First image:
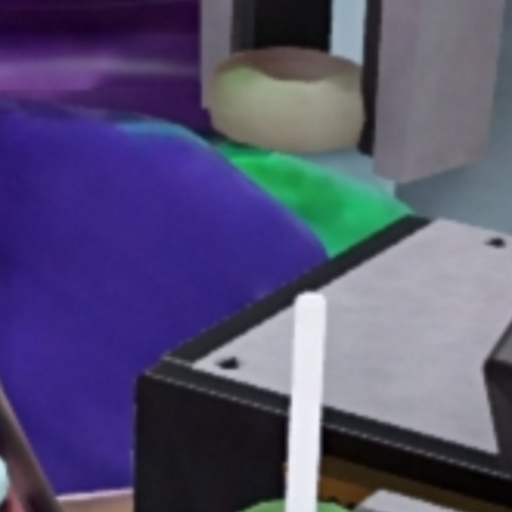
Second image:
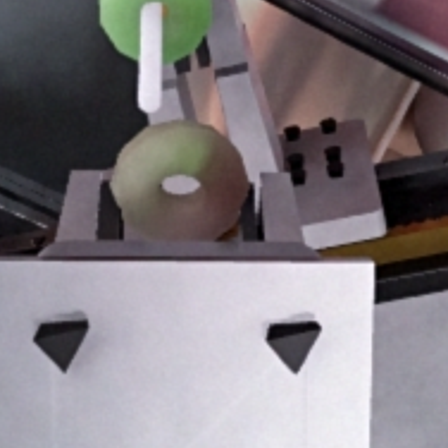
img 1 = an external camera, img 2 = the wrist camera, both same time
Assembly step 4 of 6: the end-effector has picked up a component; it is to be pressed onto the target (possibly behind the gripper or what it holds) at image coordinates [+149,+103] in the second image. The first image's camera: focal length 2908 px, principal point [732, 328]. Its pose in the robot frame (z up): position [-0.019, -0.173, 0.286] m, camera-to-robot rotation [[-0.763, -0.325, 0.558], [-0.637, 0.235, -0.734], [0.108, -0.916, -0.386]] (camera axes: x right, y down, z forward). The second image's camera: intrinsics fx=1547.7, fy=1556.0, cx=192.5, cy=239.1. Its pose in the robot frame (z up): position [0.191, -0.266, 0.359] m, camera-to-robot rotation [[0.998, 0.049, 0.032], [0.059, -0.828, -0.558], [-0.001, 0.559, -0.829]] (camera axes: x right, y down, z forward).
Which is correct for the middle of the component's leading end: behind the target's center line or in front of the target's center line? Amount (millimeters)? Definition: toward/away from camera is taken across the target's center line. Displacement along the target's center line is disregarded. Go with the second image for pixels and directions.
Behind, 0.2 mm
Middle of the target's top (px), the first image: [311, 298]
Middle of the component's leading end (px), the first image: [291, 133]
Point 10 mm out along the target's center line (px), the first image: [316, 211]
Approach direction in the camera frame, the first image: [-0.11, 0.92, 0.39]
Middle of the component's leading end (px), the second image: [180, 169]
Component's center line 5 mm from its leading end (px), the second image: [180, 189]
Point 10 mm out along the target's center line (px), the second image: [147, 139]
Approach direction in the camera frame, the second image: [0.00, -0.56, 0.83]
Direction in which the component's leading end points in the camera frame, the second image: [0.00, -0.56, 0.83]
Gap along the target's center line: 17.3 mm
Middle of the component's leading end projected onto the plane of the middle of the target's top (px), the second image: [181, 106]
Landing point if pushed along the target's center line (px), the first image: [283, 284]
